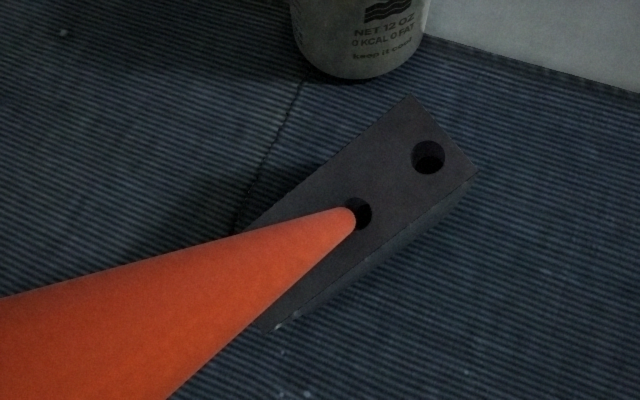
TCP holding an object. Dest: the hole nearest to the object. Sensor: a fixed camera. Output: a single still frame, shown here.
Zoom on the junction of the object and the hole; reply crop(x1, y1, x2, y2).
crop(290, 180, 390, 280)
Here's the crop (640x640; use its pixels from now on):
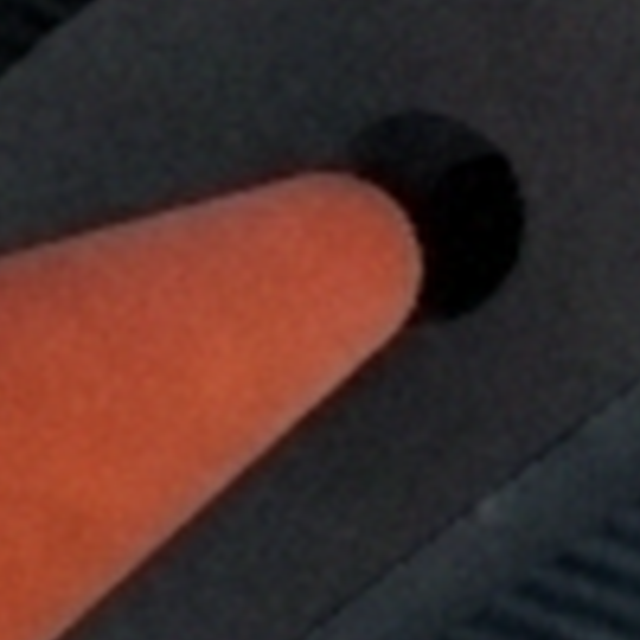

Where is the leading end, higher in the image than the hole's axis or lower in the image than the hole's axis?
lower

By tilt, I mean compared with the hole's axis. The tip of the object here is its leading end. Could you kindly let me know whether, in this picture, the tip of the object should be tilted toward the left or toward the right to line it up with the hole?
The tip should be tilted toward the right.

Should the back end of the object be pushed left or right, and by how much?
Left, 5°

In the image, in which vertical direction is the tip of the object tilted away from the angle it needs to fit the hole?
Up
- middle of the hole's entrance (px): (417, 218)
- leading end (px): (329, 265)
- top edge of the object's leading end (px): (327, 171)
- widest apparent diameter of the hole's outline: 215 px
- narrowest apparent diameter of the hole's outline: 209 px
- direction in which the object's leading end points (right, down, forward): [0.17, -0.02, 0.99]
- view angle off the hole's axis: 11 degrees

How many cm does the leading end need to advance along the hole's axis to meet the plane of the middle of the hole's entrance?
Unclear when looking along the axis: roughly 0.00 to 1.20 cm. A side view would settle it.
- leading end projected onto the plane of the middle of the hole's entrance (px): (343, 267)
